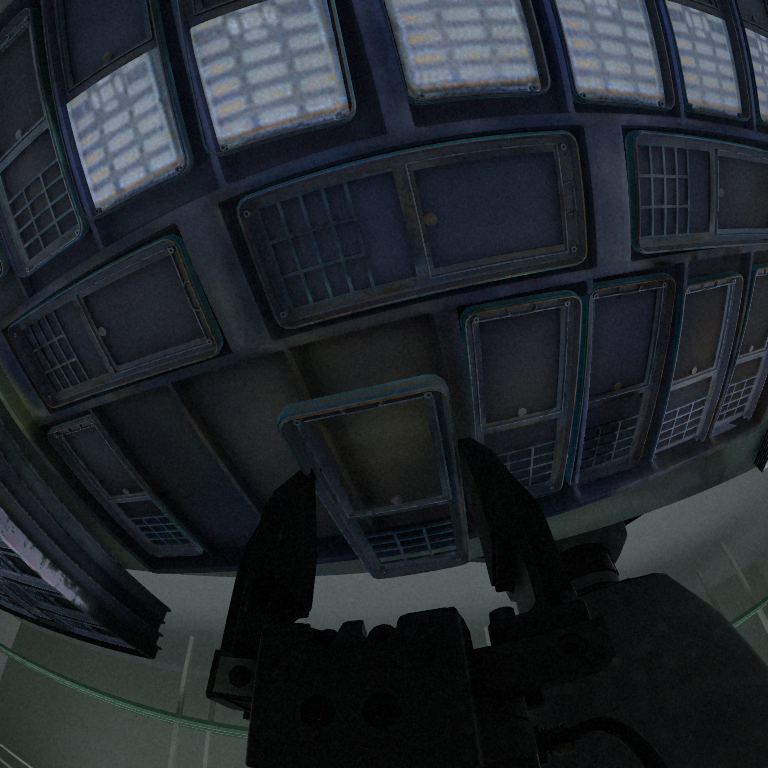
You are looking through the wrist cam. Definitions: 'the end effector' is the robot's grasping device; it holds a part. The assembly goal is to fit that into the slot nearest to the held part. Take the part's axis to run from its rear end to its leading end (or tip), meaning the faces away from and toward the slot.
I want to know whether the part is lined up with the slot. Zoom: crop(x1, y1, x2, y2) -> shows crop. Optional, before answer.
crop(130, 120, 580, 570)
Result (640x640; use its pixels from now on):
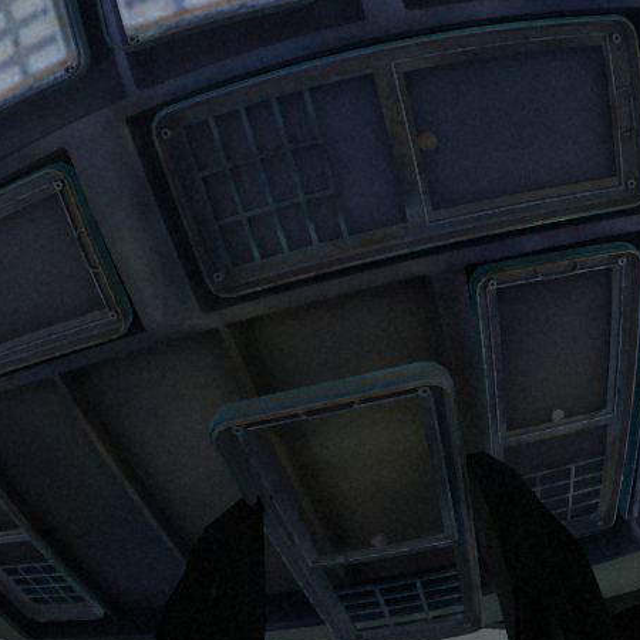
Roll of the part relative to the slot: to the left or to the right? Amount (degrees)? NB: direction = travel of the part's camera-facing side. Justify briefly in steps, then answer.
Across its leading end, its midline runs from [294, 556] to [470, 524]
Matched to the slot, that would run from [295, 557] to [470, 522]
So it's rolled about 2° to the right
Answer: right, 2 degrees
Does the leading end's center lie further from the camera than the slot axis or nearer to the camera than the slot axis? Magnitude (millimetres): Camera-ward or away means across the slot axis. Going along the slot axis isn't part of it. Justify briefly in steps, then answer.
Leading end at [380, 542], slot at [385, 475]
Gap along the axis ≈ 32.3 mm
Pushed straight in, it lands at [373, 470]
Its miss has a component of 6.5 px nearer to the camera
Scale that way ≈ 2.08 px/mm
Offset = 6.5 / 2.08 = 3.1 mm
Answer: nearer, 3.1 mm
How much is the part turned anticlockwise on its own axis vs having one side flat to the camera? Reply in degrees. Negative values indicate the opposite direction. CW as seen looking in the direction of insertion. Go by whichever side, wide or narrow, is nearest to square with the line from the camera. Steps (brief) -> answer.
Across its leading end, its midline runs from [294, 556] to [470, 524]
Square to the camera, that would run from [291, 549] to [470, 531]
So it's rolled about 8° anticlockwise
Answer: 8
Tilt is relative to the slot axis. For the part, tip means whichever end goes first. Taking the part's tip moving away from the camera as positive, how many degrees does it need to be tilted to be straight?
5°
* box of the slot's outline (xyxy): [225, 268, 488, 597]
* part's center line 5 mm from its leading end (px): [382, 555]
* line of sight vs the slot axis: 44 degrees
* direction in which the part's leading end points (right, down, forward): [-0.06, -0.61, 0.79]
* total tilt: 5 degrees
